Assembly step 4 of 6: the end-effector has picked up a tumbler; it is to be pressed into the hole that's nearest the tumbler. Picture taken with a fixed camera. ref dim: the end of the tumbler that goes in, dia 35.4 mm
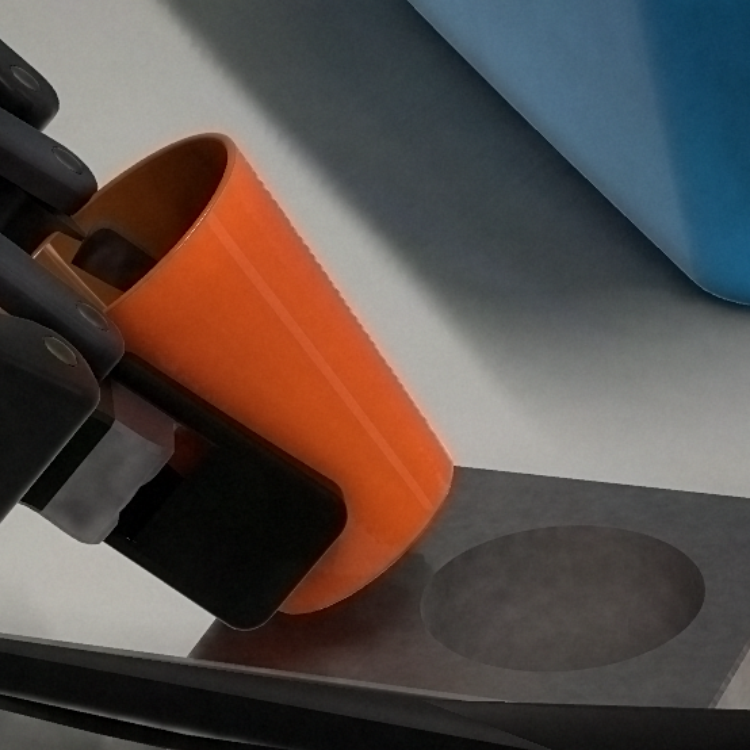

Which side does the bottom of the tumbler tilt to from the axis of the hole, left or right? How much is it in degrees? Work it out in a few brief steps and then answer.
Bottom at [363, 532]
50 mm back along its center line: [120, 259]
If it were straight, that would be at [327, 187]
The difference has a component of 215.2 px left
At about 7.94 px/mm, that's 215.2 / 7.94 = 27.1 mm
Its back end leans asin(27.1 / 50) = 33° that way, so its bottom points right
Final answer: Right, 33 degrees

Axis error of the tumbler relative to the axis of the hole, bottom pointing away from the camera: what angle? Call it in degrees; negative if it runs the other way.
-2

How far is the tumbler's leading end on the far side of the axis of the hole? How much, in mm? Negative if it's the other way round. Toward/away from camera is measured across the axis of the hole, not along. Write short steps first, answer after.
Bottom at [363, 532], hole at [562, 596]
Gap along the axis ≈ 9.2 mm
Pushed straight in, it lands at [370, 593]
Its miss has a component of 20.9 px farther from the camera
Scale that way ≈ 3.89 px/mm
Offset = 20.9 / 3.89 = 5.4 mm
Final answer: 5.4

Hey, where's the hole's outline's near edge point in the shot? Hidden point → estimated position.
[571, 670]

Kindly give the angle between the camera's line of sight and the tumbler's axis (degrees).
68 degrees

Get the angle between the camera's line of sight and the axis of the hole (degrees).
59 degrees

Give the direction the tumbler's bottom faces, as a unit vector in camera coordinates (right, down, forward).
[0.63, 0.69, 0.34]
